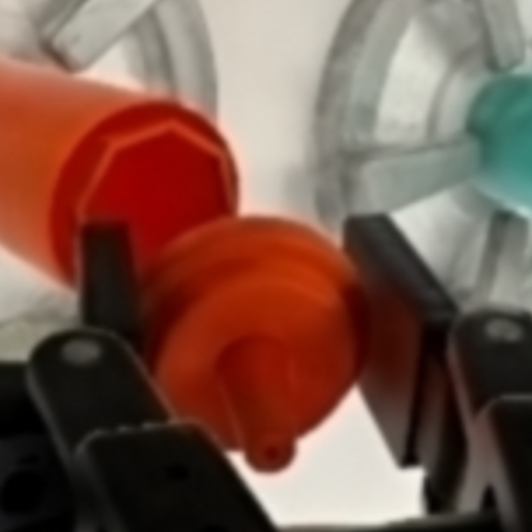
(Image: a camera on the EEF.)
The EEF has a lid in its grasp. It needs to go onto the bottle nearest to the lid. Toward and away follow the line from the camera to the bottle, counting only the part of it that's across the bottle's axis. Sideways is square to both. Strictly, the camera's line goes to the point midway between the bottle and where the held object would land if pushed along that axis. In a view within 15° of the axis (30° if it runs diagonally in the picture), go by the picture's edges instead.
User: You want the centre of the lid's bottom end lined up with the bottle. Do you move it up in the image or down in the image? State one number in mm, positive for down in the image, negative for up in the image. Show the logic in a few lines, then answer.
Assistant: Leading end at (243, 326), bottle at (160, 214)
Gap along the axis ≈ 22.5 mm
Pushed straight on, it lands at (164, 286)
Its miss has a component of 64.3 px down in the image
Scale that way ≈ 6.39 px/mm
Offset = 64.3 / 6.39 = 10.1 mm
Answer: -10.1
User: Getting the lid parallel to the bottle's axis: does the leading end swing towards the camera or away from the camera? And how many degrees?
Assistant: 18 deg towards
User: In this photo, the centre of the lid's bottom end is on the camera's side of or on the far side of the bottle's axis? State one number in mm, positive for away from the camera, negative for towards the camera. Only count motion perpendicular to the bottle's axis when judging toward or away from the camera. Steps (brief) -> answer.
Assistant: Leading end at (243, 326), bottle at (160, 214)
Gap along the axis ≈ 22.5 mm
Pushed straight on, it lands at (164, 286)
Its miss has a component of 33.7 px away from the camera
Scale that way ≈ 5.29 px/mm
Offset = 33.7 / 5.29 = 6.4 mm
Answer: 6.4
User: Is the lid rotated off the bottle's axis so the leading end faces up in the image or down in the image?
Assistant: Up
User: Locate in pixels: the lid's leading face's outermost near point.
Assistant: (142, 267)
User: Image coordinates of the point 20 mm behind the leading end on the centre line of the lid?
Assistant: (266, 401)
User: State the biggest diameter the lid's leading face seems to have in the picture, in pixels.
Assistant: 248
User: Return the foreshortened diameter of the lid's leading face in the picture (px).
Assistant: 212
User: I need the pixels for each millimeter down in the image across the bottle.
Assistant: 6.4
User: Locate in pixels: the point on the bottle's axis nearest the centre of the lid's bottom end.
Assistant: (241, 246)
